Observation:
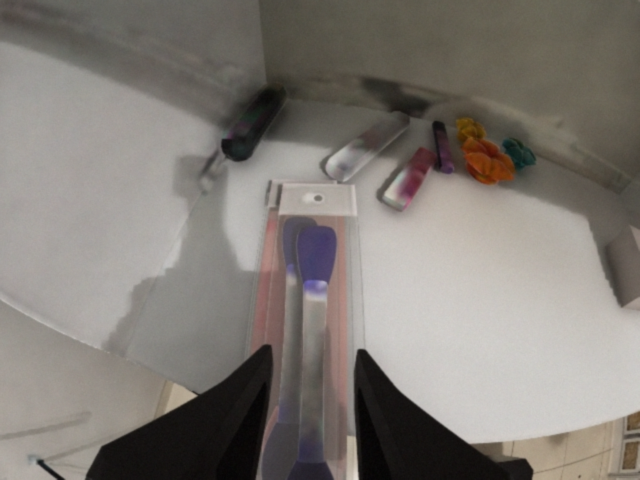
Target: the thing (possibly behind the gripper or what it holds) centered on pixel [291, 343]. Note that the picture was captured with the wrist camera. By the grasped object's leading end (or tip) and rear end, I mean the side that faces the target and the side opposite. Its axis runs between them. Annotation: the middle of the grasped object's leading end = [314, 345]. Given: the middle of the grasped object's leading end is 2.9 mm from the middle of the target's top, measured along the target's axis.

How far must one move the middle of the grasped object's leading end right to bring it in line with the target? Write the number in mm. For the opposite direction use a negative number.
-10.0

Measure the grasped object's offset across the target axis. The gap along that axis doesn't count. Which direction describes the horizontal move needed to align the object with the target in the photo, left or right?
Left

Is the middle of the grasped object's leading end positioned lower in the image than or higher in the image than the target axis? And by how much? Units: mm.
Lower, 1.0 mm

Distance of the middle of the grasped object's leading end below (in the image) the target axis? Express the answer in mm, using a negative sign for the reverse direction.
1.0
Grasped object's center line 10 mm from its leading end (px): [313, 340]
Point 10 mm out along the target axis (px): [289, 339]
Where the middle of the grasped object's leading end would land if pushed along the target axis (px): [314, 346]
